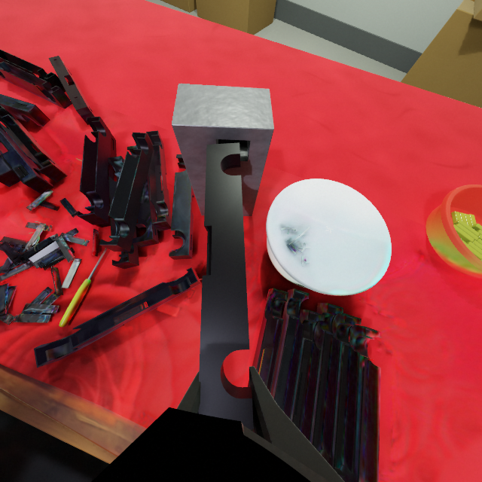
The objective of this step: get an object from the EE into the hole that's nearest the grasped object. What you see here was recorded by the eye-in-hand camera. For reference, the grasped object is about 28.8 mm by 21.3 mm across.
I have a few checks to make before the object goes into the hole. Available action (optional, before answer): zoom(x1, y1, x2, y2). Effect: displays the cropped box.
zoom(120, 110, 300, 290)
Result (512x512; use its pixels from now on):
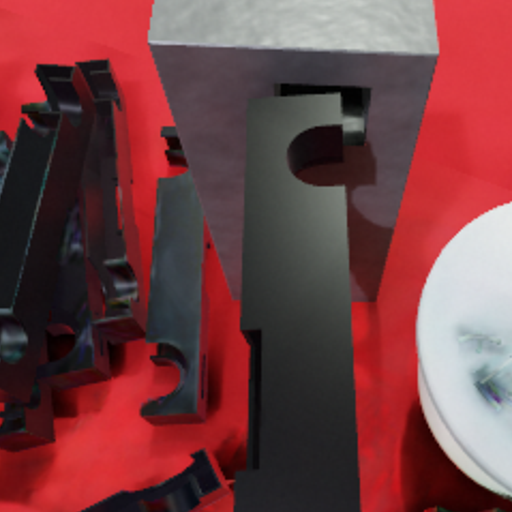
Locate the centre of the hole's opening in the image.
[322, 117]
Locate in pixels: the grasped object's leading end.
[298, 123]
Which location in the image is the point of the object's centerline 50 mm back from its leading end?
[299, 255]
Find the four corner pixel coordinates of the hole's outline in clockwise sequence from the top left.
[273, 83], [371, 87], [364, 146], [278, 143]
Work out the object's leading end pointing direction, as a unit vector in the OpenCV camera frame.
[-0.04, -0.94, 0.33]
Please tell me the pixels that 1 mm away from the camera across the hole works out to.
2.4
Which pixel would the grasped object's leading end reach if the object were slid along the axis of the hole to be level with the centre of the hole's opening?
[298, 98]
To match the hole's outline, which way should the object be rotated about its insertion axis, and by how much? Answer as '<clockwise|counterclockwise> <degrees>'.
clockwise 5.2
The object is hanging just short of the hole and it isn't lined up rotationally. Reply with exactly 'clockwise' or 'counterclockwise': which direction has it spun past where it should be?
counterclockwise
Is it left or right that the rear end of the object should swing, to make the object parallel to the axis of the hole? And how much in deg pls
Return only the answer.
Left, 1.3 degrees
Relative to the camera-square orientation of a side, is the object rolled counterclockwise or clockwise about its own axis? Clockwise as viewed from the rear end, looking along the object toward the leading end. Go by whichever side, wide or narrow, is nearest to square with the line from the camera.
Counterclockwise
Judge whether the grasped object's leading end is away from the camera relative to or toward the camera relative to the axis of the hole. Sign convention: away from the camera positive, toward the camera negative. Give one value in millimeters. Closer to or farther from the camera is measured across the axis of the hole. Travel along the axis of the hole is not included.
-7
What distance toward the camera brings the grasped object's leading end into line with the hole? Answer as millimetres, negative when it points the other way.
-7
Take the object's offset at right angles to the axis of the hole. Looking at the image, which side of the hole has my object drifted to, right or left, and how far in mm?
Left, 8 mm
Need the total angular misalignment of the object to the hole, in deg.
1.5 degrees
